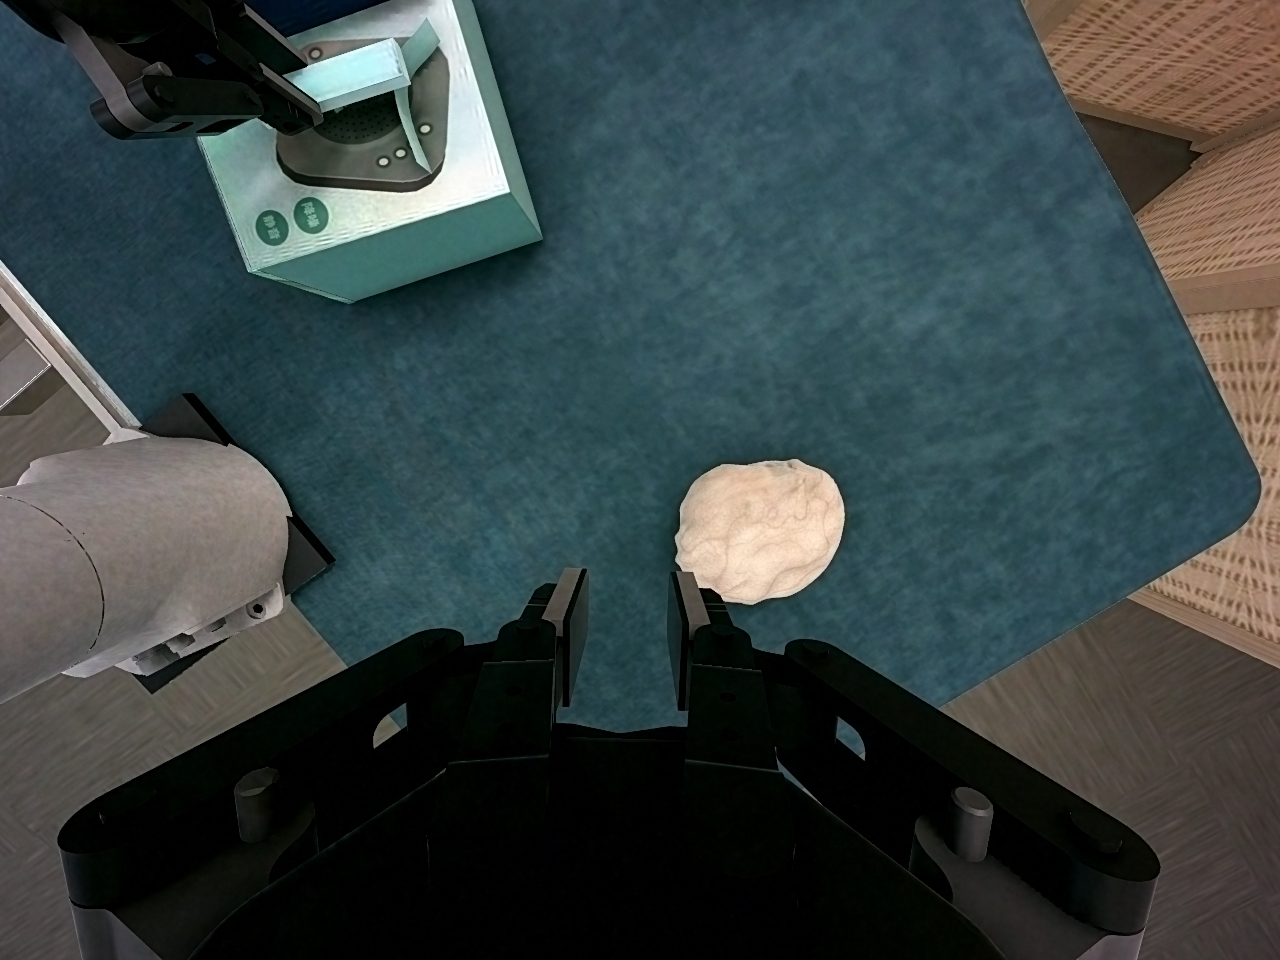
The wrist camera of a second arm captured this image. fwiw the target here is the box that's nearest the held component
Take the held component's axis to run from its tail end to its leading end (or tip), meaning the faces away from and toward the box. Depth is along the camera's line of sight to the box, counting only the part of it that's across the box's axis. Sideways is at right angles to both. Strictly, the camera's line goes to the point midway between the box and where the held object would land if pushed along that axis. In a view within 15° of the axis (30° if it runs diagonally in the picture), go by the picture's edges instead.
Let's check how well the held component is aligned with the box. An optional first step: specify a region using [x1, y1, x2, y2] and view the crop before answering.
[100, 0, 720, 620]
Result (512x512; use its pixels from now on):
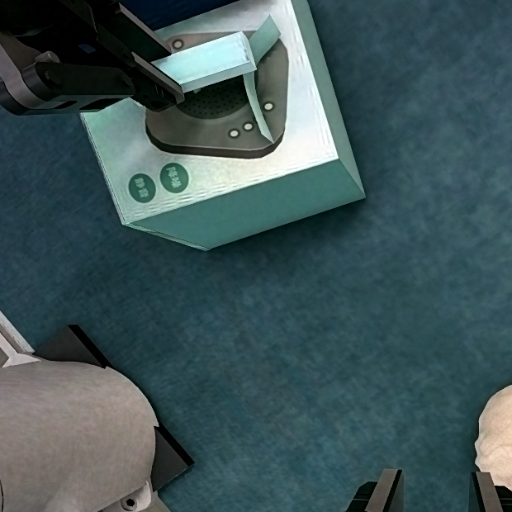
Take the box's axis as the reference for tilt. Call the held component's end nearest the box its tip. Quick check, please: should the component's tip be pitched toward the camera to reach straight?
No
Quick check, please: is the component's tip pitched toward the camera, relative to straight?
Yes
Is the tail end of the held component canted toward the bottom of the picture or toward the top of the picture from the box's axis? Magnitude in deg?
Up, 2 degrees
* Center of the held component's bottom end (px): [193, 74]
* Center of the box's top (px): [200, 108]
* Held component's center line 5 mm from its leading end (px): [188, 68]
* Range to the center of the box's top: 38.6 cm
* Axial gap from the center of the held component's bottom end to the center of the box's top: 18.2 mm
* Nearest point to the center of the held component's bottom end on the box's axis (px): [184, 95]
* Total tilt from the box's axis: 7 degrees
